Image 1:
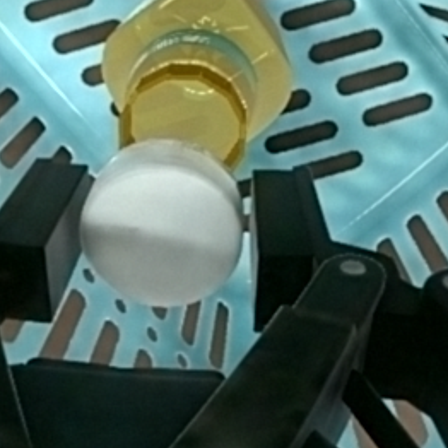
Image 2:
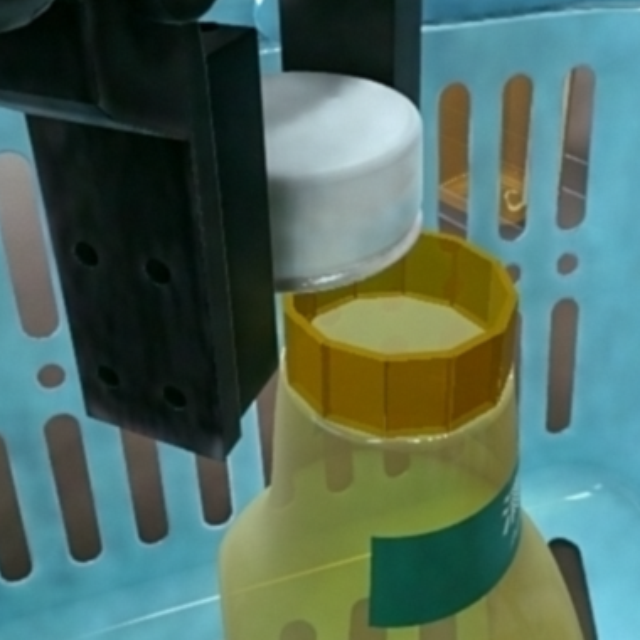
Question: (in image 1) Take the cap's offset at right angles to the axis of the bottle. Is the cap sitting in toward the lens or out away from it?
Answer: out
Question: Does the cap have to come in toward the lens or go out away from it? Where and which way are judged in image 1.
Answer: in
